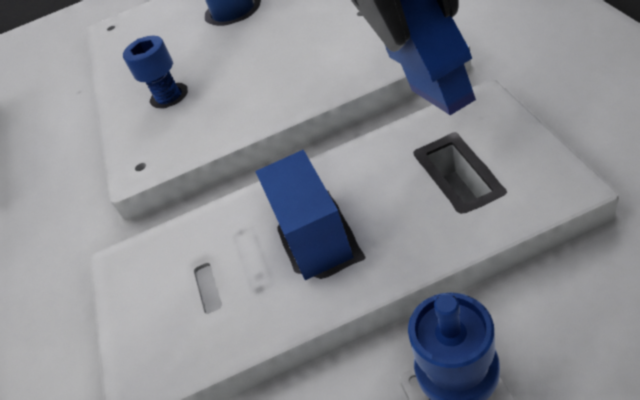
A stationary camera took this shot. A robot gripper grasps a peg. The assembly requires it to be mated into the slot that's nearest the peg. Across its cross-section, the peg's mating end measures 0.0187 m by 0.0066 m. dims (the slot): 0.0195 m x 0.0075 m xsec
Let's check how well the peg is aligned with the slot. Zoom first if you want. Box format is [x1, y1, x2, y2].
[270, 0, 630, 360]
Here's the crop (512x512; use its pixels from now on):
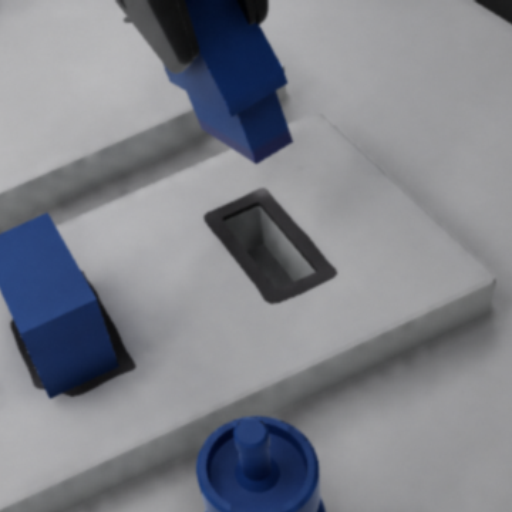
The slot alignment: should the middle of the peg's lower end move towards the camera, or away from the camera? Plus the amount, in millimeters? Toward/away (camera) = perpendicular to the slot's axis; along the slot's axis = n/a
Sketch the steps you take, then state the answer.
Leading end at (244, 135), slot at (267, 243)
Gap along the axis ≈ 16.6 mm
Pushed straight in, it lands at (253, 209)
Its miss has a component of 35.4 px away from the camera
Scale that way ≈ 4.19 px/mm
Offset = 35.4 / 4.19 = 8.4 mm
Answer: towards, 8.4 mm
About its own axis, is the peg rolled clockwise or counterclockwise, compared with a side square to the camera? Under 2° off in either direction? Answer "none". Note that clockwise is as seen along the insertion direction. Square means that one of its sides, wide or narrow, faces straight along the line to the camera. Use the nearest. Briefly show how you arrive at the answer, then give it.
Across its leading end, its midline runs from (227, 145) to (262, 124)
Square to the camera, that would run from (225, 143) to (264, 127)
So it's rolled about 20° counterclockwise
Answer: counterclockwise
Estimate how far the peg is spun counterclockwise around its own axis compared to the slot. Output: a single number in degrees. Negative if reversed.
4
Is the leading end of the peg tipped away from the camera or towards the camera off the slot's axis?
towards
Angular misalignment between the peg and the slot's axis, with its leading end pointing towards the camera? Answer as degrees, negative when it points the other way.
10
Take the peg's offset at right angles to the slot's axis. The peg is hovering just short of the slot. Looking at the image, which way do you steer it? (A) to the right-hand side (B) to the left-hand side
A
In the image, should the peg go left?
No
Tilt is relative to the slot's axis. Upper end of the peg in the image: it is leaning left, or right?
left
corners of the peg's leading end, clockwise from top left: (201, 128), (234, 108), (293, 142), (256, 164)
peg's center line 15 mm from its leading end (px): (213, 52)
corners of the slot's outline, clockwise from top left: (220, 218), (259, 200), (318, 271), (276, 290)
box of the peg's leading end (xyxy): [201, 108, 293, 164]
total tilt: 16°
